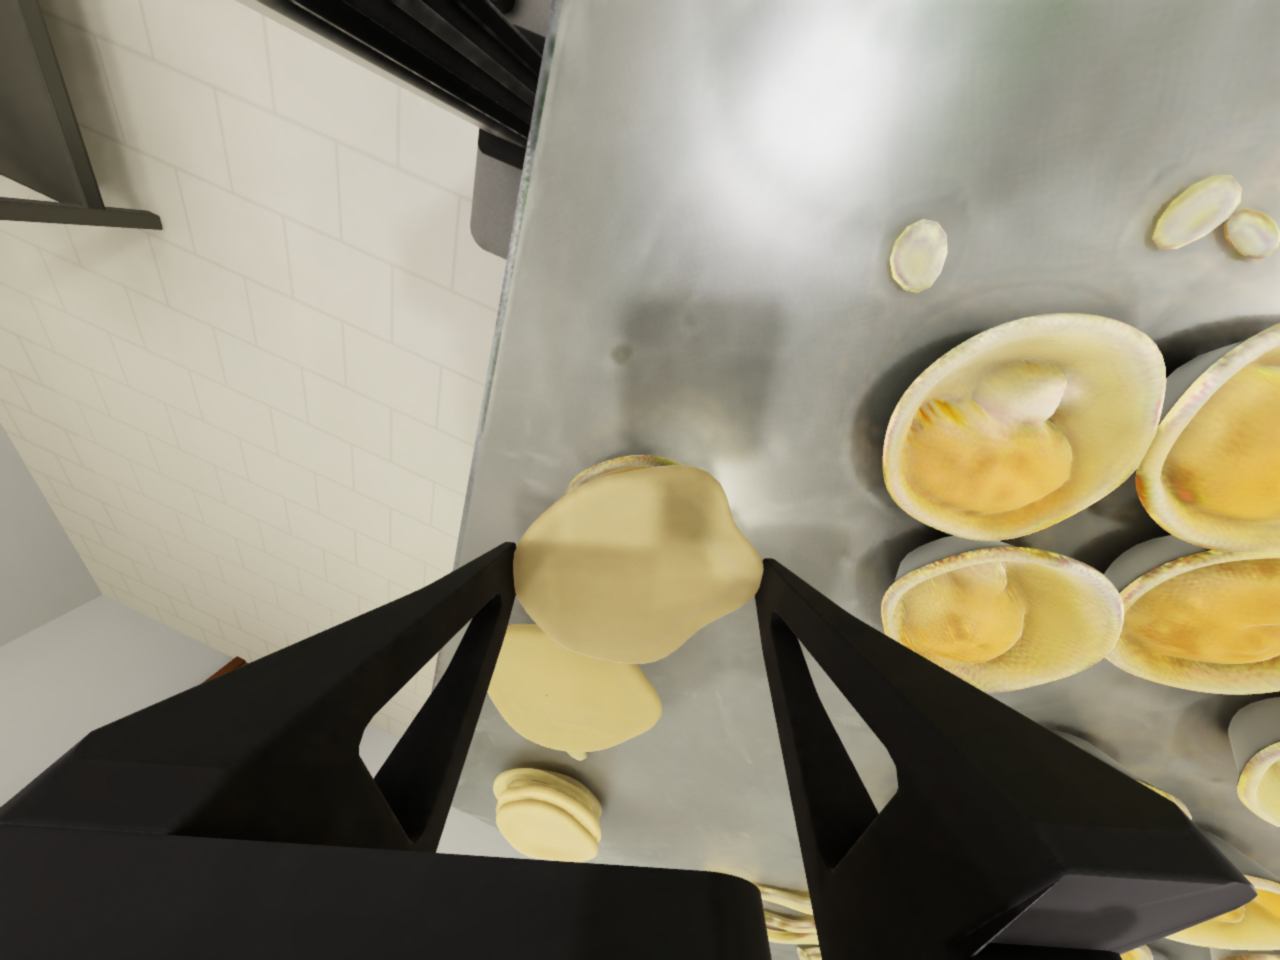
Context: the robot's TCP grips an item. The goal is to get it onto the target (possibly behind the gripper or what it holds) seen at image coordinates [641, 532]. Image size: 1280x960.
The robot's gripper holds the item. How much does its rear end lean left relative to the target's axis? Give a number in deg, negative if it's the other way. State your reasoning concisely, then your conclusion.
Leading end at [644, 558]
10 mm back along its center line: [643, 582]
If it were straight, that would be at [635, 581]
The difference has a component of 7.1 px right
At about 3.69 px/mm, that's 7.1 / 3.69 = 1.9 mm
Its rear end leans asin(1.9 / 10) = 11° that way, so its leading end points left
Answer: -11
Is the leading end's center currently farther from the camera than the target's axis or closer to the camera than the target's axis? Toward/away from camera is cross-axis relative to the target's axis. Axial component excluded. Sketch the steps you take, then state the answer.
Leading end at [644, 558], target at [641, 532]
Gap along the axis ≈ 9.4 mm
Pushed straight on, it lands at [650, 539]
Its miss has a component of 3.4 px farther from the camera
Scale that way ≈ 2.5 px/mm
Offset = 3.4 / 2.5 = 1.4 mm
Answer: farther
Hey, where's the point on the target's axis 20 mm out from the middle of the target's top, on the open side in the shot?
[625, 575]
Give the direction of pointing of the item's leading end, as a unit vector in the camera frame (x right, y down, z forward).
[0.03, -0.48, 0.87]
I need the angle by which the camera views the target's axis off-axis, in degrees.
38°
